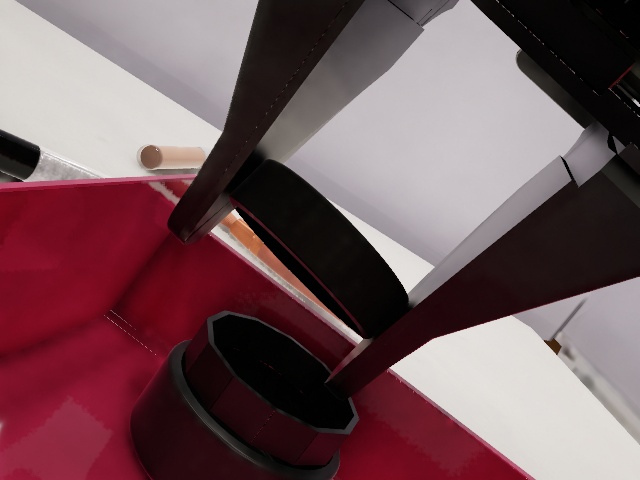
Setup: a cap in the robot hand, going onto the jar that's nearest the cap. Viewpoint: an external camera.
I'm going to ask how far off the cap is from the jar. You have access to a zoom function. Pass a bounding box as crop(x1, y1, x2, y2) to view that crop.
crop(120, 140, 460, 480)
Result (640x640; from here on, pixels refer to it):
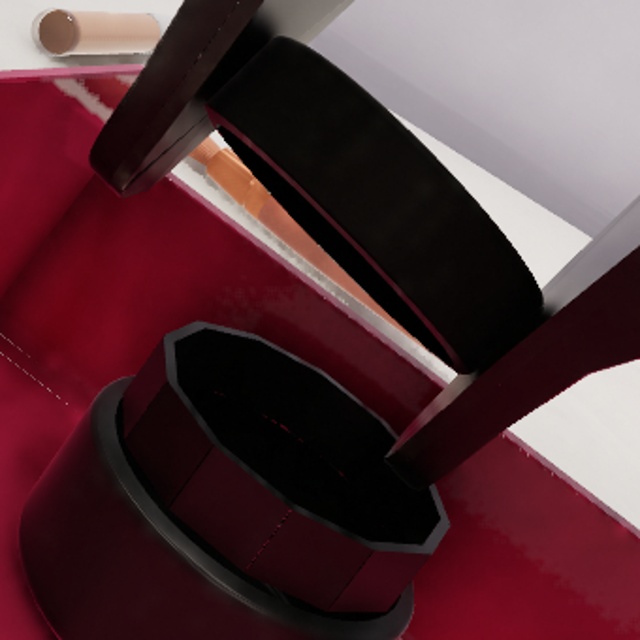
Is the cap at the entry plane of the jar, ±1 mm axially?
No
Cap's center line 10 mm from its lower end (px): (391, 189)
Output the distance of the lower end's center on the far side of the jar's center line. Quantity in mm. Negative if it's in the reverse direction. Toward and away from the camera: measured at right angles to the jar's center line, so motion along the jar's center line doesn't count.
8
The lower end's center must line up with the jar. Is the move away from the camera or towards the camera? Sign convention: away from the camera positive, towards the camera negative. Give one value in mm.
-8
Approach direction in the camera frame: [-0.57, 0.80, 0.20]
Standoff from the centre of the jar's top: 18 mm
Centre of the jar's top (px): (308, 431)
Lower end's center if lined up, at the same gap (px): (396, 313)
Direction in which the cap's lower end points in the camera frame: [-0.71, 0.69, -0.12]
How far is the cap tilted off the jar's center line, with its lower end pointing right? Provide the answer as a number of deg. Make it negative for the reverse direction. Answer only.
-9
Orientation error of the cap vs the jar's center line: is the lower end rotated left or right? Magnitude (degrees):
9° left
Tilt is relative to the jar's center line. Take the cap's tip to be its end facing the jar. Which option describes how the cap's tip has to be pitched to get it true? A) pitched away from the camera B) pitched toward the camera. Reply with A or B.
A
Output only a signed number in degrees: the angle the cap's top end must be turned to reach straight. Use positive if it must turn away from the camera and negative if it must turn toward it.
-19
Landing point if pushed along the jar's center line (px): (252, 359)
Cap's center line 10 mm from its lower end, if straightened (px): (380, 181)
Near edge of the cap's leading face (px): (347, 236)
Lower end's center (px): (333, 246)
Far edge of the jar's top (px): (338, 382)
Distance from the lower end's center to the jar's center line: 14 mm
